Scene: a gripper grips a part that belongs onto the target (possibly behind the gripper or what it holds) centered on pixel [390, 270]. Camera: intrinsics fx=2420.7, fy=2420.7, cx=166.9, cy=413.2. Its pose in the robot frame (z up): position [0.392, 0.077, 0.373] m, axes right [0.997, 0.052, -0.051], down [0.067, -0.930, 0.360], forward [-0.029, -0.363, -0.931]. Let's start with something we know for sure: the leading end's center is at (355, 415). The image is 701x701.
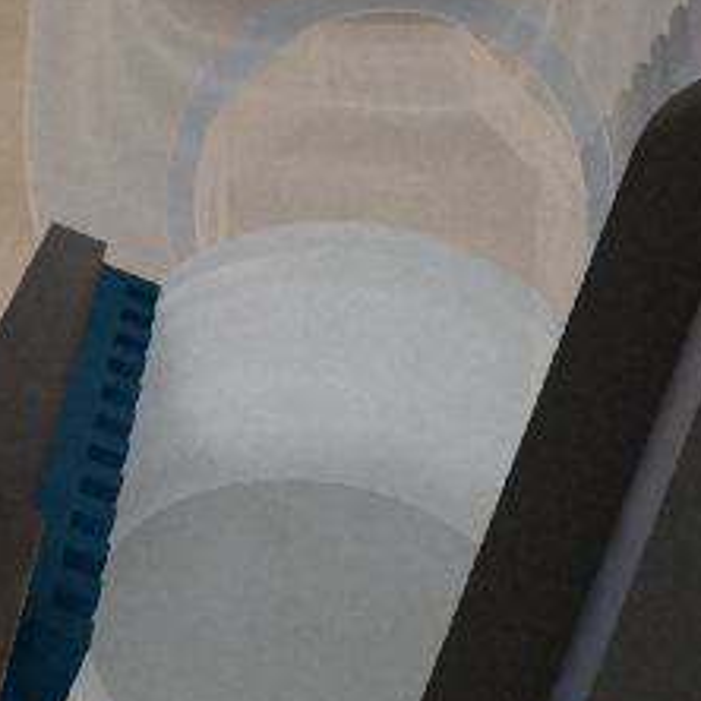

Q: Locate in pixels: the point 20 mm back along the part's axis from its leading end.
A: (316, 633)
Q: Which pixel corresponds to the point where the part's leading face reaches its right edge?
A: (609, 418)
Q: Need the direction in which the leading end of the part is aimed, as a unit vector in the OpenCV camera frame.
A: [0.17, -0.62, 0.76]
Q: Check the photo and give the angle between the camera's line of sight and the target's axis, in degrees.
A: 18°
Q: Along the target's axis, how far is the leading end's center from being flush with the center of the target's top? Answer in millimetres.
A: 10 mm
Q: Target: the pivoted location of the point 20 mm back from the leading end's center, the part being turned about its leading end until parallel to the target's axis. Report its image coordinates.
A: (362, 544)
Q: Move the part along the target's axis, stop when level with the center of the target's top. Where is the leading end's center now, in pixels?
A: (352, 358)
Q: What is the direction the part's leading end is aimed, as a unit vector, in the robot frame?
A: [0.11, 0.31, -0.94]
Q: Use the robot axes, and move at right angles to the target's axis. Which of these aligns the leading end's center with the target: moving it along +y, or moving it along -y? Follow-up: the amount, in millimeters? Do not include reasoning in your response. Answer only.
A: +y, 6 mm
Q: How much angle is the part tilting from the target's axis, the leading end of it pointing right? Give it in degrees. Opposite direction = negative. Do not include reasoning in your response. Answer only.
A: +9
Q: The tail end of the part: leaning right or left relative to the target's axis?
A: Left
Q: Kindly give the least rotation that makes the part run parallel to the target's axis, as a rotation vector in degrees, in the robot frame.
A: [-18, 6, 0]
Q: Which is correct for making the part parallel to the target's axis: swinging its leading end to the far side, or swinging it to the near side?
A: Far side
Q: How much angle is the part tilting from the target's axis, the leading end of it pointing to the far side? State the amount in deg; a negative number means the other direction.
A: -17
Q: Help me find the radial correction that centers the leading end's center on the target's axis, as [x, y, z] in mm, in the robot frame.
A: [2.1, 6.4, 0.0]
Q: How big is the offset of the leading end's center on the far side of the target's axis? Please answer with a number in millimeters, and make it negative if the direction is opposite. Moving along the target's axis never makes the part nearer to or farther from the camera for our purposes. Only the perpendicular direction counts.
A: +6
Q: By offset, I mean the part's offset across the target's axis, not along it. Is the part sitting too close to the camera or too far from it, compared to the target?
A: Too far
